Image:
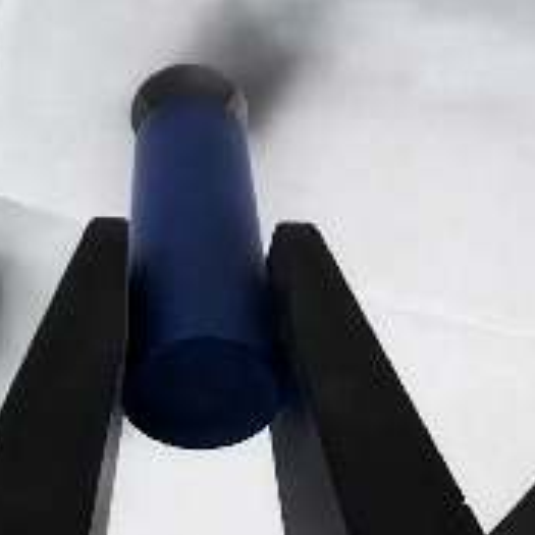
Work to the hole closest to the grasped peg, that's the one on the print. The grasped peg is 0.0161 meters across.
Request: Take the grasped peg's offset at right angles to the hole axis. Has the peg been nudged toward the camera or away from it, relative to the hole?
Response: Away from it
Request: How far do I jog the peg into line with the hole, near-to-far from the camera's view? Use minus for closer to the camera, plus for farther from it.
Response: -2.1 mm
